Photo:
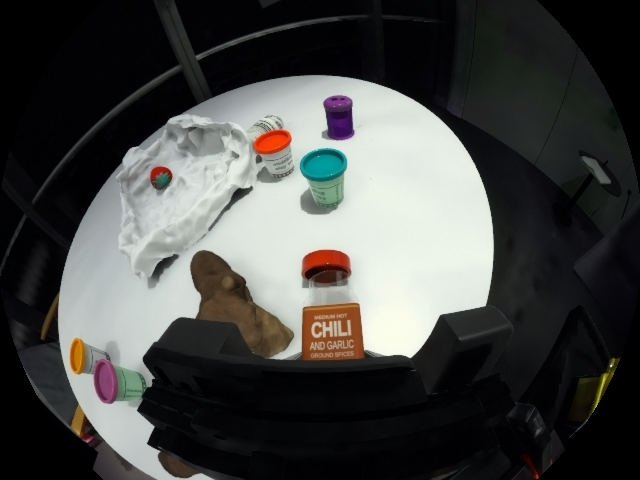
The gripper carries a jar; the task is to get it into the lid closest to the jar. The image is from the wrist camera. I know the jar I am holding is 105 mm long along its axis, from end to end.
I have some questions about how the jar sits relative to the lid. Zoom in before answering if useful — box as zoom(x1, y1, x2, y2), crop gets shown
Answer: zoom(250, 230, 400, 380)
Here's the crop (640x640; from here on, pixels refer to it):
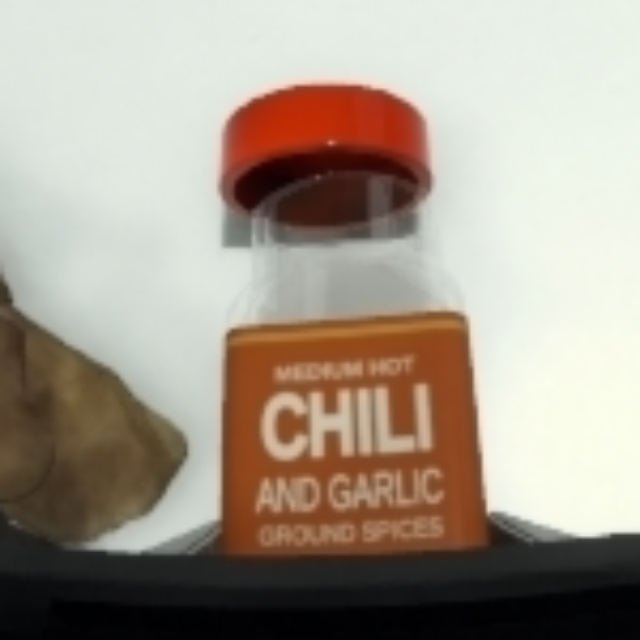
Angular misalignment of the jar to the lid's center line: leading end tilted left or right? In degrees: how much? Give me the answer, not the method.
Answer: Left, 1°
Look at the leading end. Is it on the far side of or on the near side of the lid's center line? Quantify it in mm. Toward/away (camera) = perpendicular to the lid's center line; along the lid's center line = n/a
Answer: Can't tell exactly from this view: probably between 8.0 mm to the near side and 2.0 mm to the far side. A closer look or another angle would help.
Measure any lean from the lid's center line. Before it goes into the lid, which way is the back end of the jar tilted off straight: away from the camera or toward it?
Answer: The back end is tilted 9° toward the camera.
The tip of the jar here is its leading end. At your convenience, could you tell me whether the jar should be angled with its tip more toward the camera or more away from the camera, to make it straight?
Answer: Toward
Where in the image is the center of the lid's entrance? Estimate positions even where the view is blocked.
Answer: (326,190)
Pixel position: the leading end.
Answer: (346,222)
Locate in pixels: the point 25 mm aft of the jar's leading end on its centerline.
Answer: (351,335)
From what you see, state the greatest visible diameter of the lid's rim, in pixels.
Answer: 188 px
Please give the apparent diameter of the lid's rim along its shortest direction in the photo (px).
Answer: 73 px
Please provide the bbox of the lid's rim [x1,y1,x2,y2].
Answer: [232, 150, 419, 224]
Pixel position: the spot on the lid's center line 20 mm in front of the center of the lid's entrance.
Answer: (328,283)
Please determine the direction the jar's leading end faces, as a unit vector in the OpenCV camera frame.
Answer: [-0.01, -0.76, 0.65]
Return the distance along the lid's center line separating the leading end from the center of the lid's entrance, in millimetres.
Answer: 6.9 mm
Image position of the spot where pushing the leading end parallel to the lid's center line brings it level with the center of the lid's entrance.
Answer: (345,190)
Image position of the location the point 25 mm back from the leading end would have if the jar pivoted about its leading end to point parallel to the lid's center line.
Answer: (350,341)
